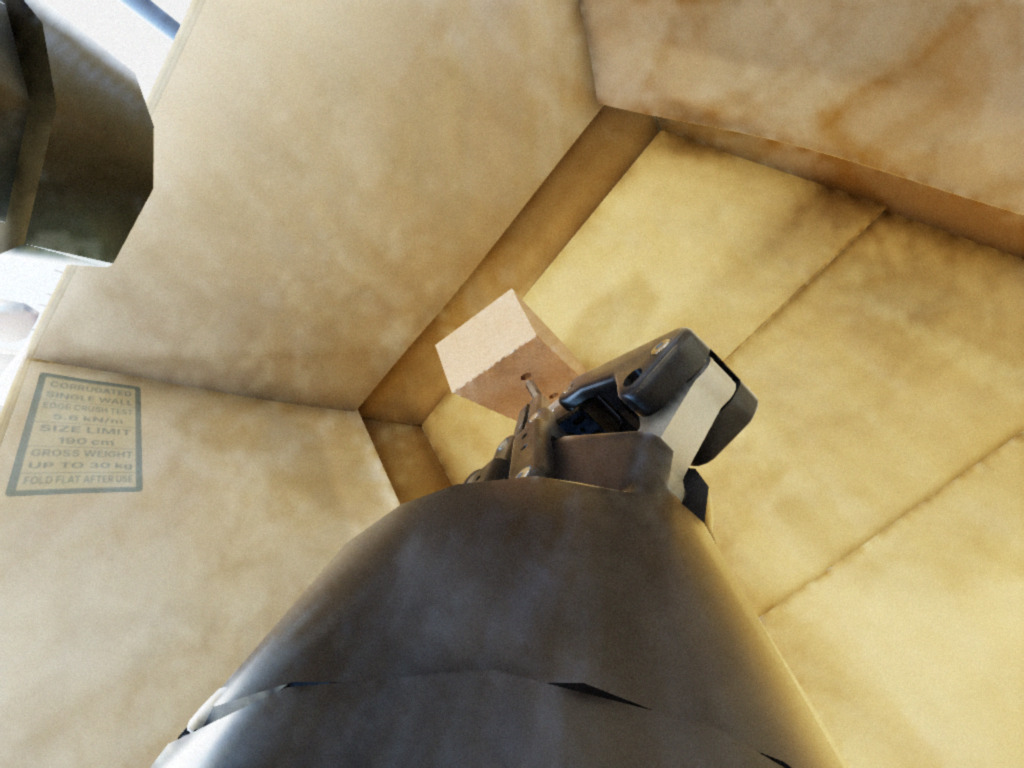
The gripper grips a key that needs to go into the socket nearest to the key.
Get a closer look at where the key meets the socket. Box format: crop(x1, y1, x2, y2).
crop(480, 320, 580, 420)
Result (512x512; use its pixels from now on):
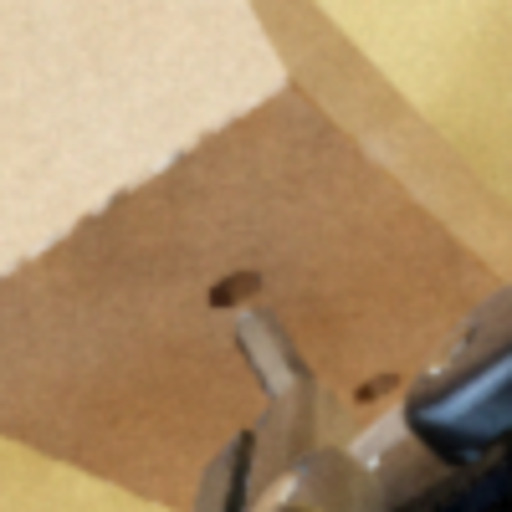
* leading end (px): [252, 323]
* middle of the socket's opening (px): [235, 289]
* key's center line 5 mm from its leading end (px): [272, 355]
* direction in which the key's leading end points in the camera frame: [-0.39, -0.70, 0.60]
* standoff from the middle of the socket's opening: 2.3 mm
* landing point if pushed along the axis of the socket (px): [244, 306]
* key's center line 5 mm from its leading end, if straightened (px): [270, 360]
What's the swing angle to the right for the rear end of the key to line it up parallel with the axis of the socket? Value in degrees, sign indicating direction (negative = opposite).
-4.6
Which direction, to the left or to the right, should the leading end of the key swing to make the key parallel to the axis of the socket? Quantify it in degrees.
right, 4.6 degrees
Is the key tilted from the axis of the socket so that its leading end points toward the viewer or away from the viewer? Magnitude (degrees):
Unclear from this view: somewhere between 4.0 degrees toward and 23.0 degrees away. A closer look or another angle would help.
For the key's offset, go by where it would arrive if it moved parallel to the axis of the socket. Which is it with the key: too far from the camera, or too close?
Too far from the camera, 4.4 mm.
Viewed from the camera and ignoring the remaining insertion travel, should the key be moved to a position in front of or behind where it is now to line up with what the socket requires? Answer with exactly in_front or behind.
in_front
